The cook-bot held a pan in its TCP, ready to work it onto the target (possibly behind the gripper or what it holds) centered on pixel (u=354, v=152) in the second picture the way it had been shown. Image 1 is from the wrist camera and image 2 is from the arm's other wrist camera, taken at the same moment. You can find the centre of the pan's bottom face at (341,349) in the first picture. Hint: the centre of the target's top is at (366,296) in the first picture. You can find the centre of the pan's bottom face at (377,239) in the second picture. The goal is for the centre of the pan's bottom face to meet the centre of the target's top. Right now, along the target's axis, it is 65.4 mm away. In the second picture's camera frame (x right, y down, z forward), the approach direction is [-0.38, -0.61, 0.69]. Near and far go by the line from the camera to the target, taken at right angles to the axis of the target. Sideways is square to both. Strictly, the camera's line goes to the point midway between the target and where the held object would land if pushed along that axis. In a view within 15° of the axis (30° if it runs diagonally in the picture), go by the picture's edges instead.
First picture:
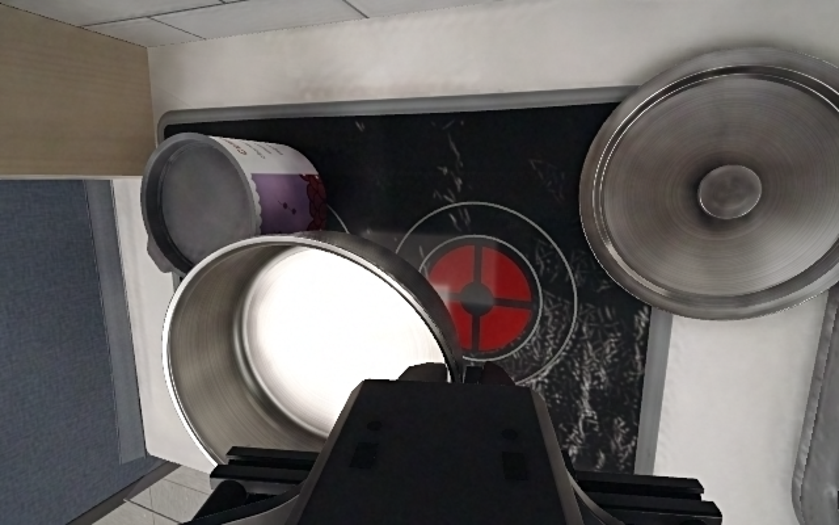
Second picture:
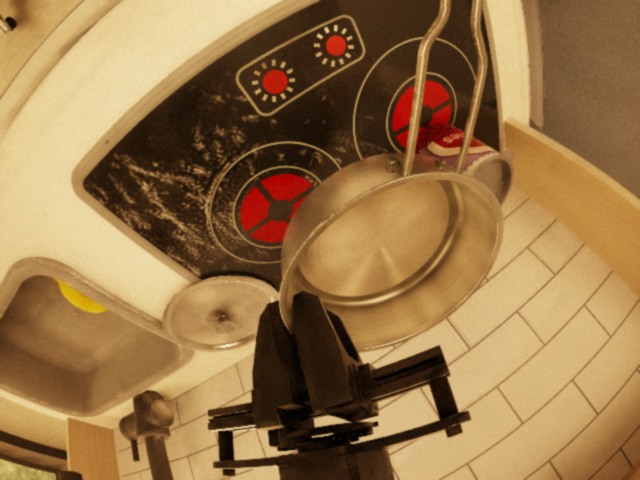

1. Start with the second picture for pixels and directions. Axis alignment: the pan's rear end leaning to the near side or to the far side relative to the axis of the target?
near side
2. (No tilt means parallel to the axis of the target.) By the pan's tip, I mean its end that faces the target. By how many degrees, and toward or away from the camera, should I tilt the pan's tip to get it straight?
7 degrees, toward the camera.
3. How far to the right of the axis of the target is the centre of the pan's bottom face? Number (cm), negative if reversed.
-2.32
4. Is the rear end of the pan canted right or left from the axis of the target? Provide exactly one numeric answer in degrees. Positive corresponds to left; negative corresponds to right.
5
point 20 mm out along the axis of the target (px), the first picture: (347,307)
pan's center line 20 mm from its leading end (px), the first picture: (316,379)
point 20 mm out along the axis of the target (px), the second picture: (370,166)
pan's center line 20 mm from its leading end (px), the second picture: (395,269)
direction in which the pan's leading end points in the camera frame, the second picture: [-0.23, -0.62, 0.75]
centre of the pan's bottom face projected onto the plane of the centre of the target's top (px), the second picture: (322,173)
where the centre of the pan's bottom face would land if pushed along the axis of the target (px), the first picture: (409,301)
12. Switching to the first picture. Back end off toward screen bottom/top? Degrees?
Toward screen bottom, 9°
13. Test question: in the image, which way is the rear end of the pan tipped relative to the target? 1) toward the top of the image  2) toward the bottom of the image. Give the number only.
2
